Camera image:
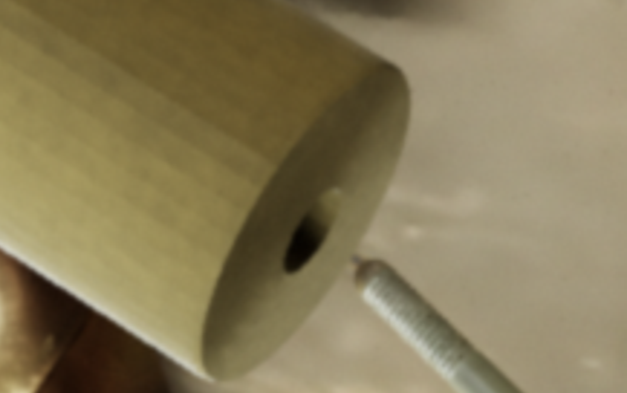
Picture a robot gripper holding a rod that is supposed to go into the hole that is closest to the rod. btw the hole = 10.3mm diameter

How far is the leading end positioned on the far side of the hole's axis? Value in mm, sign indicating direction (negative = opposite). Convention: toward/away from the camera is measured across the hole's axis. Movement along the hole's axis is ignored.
3.9
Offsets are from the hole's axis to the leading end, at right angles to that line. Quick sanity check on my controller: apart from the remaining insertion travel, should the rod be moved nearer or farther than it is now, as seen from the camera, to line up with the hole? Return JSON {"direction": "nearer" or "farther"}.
{"direction": "nearer"}
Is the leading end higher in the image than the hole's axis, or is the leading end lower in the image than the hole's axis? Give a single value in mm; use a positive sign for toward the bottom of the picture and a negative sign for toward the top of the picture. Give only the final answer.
0.5
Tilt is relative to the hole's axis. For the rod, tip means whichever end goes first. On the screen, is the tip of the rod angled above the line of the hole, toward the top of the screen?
Yes
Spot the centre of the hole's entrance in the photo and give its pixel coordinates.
(312, 231)
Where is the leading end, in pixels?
(362, 267)
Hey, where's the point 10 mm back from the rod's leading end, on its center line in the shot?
(426, 330)
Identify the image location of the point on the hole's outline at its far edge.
(325, 239)
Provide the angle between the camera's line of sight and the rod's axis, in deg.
67 degrees
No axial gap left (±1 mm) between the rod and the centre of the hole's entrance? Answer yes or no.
no
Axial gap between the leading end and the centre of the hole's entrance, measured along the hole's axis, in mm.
5.5 mm
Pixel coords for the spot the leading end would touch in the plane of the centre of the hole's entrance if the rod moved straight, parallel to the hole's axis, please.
(319, 241)
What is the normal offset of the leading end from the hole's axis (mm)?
3.9 mm
